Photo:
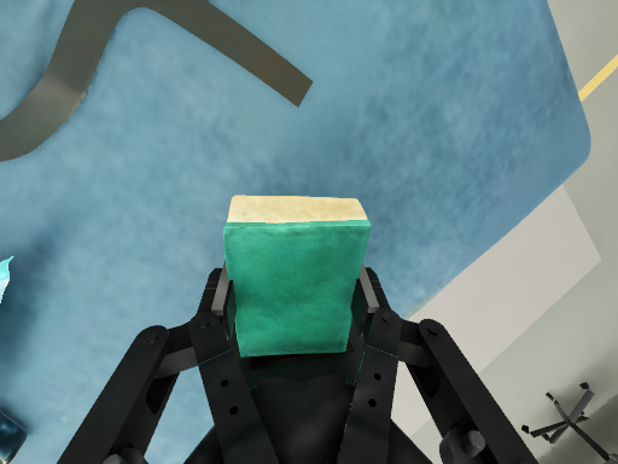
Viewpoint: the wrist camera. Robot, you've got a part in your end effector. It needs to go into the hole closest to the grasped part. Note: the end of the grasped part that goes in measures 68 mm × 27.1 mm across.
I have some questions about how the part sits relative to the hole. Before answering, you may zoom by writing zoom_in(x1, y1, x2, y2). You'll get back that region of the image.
zoom_in(120, 170, 390, 440)
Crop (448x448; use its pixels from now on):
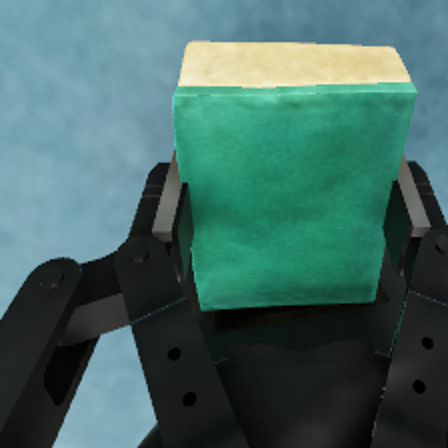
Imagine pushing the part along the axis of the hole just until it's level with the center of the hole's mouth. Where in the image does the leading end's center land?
[286, 284]
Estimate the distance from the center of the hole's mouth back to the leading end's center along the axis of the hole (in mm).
3.1 mm
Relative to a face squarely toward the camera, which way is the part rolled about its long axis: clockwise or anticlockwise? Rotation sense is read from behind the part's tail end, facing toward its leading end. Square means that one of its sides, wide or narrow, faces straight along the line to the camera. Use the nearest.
anticlockwise
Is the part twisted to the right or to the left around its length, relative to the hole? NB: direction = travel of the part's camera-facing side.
left
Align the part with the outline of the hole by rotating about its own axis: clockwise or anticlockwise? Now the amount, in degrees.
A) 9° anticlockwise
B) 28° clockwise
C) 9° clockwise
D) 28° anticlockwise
A
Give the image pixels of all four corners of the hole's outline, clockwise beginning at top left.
[210, 276], [366, 254], [391, 302], [213, 332]
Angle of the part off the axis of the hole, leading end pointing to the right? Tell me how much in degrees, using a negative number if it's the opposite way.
0
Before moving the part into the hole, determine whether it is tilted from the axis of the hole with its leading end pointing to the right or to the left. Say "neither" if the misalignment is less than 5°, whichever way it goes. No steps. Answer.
neither
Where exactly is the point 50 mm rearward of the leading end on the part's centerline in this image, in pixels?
[289, 191]
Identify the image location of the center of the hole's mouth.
[298, 289]
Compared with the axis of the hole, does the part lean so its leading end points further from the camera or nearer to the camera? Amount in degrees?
further, 13°
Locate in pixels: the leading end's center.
[287, 278]
